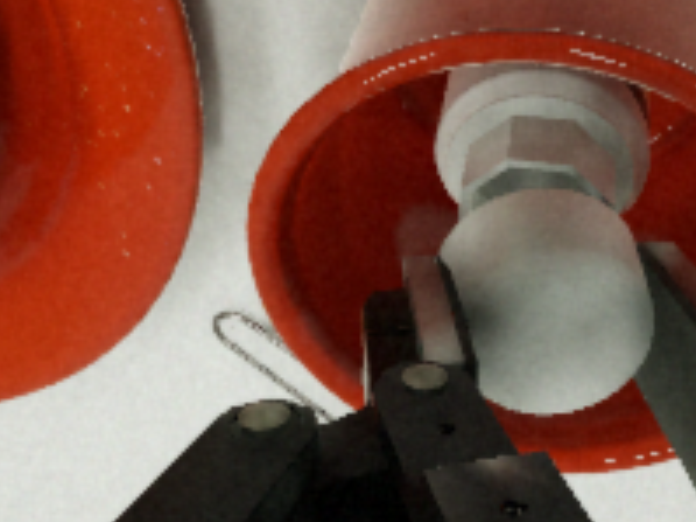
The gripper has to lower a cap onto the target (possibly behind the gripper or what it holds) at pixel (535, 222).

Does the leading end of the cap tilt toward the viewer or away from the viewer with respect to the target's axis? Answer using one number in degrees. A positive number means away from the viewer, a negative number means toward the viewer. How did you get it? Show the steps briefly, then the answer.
Leading end at (535, 275)
10 mm back along its center line: (548, 317)
If it were straight, that would be at (530, 322)
The difference has a component of 5.5 px toward the viewer
At about 4.83 px/mm, that's 5.5 / 4.83 = 1.1 mm
Its rear end leans asin(1.1 / 10) = 6° that way, so its leading end points away from the viewer
=> 6
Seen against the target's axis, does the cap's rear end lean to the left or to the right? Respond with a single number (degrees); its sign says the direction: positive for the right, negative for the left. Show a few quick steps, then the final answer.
Leading end at (535, 275)
10 mm back along its center line: (548, 317)
If it were straight, that would be at (530, 322)
The difference has a component of 16.9 px to the right
At about 6.88 px/mm, that's 16.9 / 6.88 = 2.5 mm
Its rear end leans asin(2.5 / 10) = 14° that way, so its leading end points to the left
=> 14
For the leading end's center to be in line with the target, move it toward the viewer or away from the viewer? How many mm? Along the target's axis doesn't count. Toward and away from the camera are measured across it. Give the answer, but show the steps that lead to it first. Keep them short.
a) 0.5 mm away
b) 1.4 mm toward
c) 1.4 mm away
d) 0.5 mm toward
Leading end at (535, 275), target at (535, 222)
Gap along the axis ≈ 10.8 mm
Pushed straight on, it lands at (539, 229)
Its miss has a component of 6.5 px away from the viewer
Scale that way ≈ 4.66 px/mm
Offset = 6.5 / 4.66 = 1.4 mm
=> b
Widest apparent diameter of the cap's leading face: 207 px
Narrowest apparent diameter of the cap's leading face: 163 px
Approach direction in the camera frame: [0.19, -0.56, 0.81]
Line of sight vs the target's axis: 41°
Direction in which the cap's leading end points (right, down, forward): [-0.06, -0.46, 0.88]
